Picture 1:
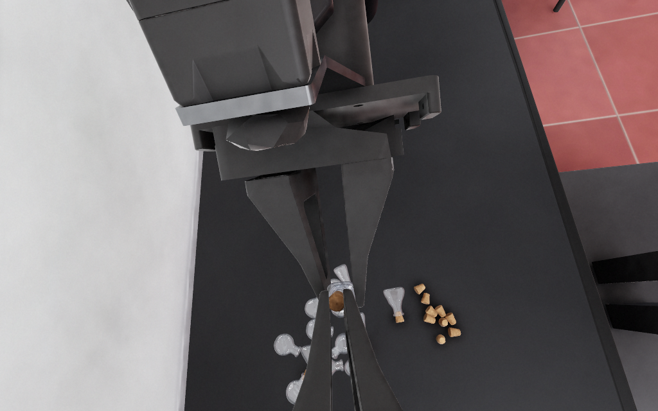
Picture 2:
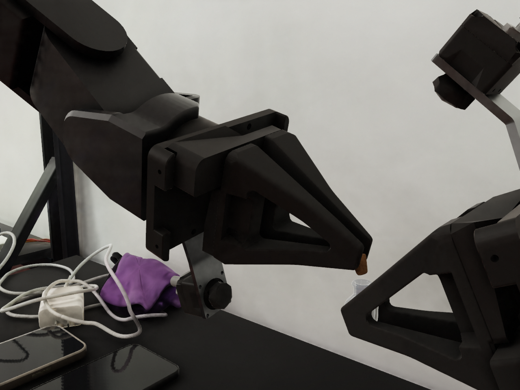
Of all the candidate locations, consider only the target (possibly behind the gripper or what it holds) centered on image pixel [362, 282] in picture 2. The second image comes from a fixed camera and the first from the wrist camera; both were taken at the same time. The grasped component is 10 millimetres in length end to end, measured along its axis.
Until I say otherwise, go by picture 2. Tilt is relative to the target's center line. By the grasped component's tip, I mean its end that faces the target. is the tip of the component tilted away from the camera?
no
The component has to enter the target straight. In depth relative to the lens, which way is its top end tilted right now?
Away from the lens
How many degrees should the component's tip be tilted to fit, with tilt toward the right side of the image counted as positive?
-18°
